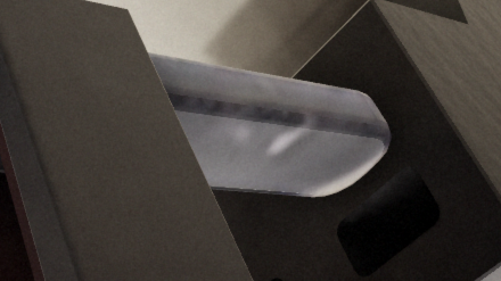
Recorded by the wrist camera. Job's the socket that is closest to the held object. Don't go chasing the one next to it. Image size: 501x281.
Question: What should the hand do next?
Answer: Roll the held object 2.1° clockwise, as seen from its rear end. Shift the held object 11.5 mm down in the image and 1.0 mm towards the camera. Then slide it straight in.
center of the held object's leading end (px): [362, 147]
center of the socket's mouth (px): [386, 222]
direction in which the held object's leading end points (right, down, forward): [0.78, 0.15, 0.60]
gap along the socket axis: 6.1 mm
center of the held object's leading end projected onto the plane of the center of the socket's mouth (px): [385, 151]
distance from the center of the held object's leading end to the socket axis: 11.5 mm
